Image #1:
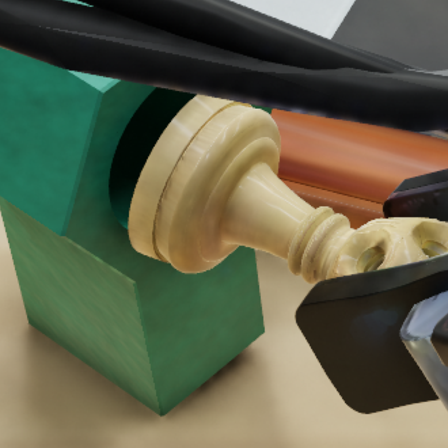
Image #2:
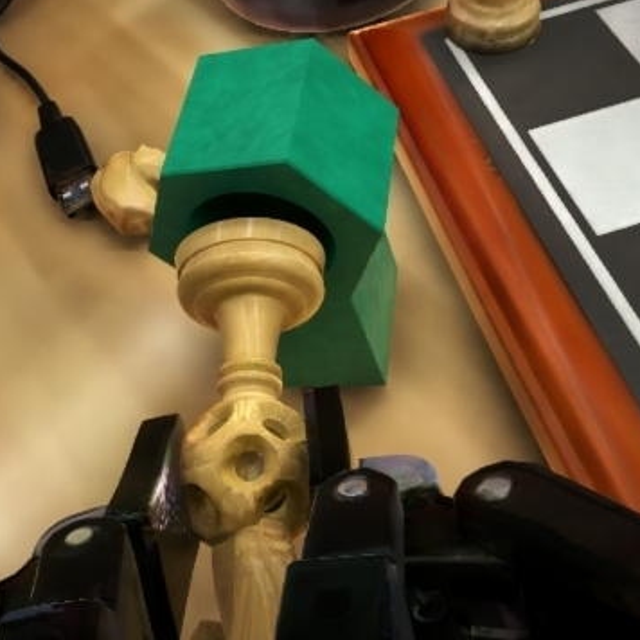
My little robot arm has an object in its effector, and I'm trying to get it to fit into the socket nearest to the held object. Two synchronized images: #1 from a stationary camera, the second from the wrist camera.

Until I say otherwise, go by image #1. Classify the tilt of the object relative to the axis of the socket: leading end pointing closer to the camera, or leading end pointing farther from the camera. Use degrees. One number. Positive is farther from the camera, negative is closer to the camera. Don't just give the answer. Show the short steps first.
Leading end at [183, 170]
30 mm back along its center line: [333, 252]
If it were straight, that would be at [314, 253]
The difference has a component of 19.3 px farther from the camera
At about 3.23 px/mm, that's 19.3 / 3.23 = 6.0 mm
Its rear end leans asin(6.0 / 30) = 12° that way, so its leading end points closer to the camera
Answer: -12
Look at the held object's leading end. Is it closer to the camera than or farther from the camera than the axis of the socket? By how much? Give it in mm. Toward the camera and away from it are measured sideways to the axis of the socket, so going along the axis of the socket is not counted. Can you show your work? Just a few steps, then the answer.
Image #1: leading end at [183, 170], socket at [177, 148]
Image #2: leading end at [250, 260], socket at [260, 243]
Let g be the gap along the axis, d the offset away from image #1's camera, and s the offset downward in image #1
s ≈ 2.5 mm
In image #1 it looks 2.7 mm out along the axis: 0.82 g + 0.57 d = 2.7
In image #2 it looks -1.3 mm across the axis (right is positive): 0.86 d - 0.51 s = -1.3
Solving: g = 3.3 mm, d = 0.0 mm
Answer: 0.0 mm
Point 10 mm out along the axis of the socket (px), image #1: [220, 175]
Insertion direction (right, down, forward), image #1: [-0.70, -0.45, 0.56]
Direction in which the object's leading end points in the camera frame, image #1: [-0.81, -0.45, 0.38]
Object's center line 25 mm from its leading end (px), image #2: [251, 371]
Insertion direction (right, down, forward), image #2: [0.16, -0.75, 0.64]
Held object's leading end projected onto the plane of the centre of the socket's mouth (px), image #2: [252, 248]
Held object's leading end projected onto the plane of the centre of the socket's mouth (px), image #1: [169, 161]
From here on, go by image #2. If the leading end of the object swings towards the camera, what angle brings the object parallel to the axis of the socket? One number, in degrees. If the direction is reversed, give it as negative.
-3
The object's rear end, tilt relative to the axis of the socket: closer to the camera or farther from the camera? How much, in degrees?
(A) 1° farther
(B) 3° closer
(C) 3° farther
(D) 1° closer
C
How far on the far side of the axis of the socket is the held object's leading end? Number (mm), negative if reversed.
2.2
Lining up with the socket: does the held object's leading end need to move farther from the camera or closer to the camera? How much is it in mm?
2.2 mm closer
